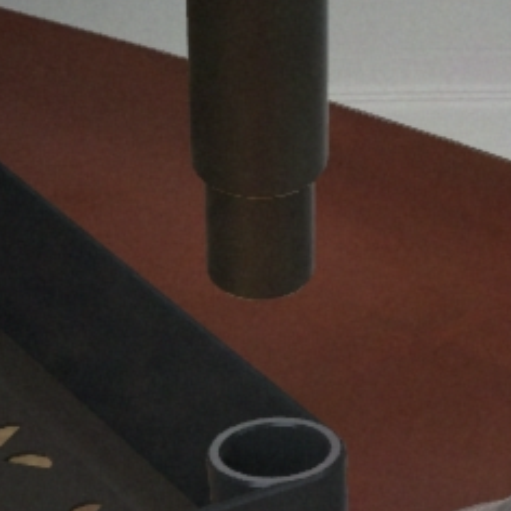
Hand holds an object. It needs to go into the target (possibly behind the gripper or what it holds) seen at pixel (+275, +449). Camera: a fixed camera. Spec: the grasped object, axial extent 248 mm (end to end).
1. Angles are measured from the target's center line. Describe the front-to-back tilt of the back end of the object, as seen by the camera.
Leaning toward the camera

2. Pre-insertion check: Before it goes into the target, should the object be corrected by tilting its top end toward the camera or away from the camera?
Its top end should be tilted 11° away from the camera.

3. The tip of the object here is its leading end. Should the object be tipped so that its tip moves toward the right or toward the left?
Its tip should move toward the right.

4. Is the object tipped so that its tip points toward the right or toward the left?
Its tip points toward the left.
